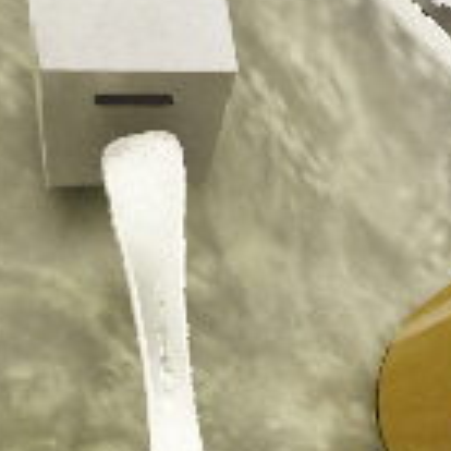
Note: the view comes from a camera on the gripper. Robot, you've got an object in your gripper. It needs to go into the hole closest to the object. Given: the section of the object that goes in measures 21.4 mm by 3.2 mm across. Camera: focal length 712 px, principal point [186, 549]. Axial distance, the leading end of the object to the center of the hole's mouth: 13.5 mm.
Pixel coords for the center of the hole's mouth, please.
[134, 100]

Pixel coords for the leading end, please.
[139, 137]

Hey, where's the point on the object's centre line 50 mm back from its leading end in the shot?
[155, 262]

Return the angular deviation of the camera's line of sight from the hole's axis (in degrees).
49.3°

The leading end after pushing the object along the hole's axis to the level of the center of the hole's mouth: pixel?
[132, 93]

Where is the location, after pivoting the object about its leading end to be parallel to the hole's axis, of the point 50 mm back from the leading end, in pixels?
[163, 308]

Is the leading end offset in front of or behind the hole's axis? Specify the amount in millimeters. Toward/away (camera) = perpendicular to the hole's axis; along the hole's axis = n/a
in front, 2.6 mm

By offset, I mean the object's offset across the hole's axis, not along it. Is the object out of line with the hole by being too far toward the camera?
Yes

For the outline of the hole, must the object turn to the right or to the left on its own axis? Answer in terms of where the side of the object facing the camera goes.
right

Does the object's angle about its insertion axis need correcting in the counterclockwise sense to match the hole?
No.

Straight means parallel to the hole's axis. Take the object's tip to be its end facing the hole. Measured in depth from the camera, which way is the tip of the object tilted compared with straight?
Away from the camera
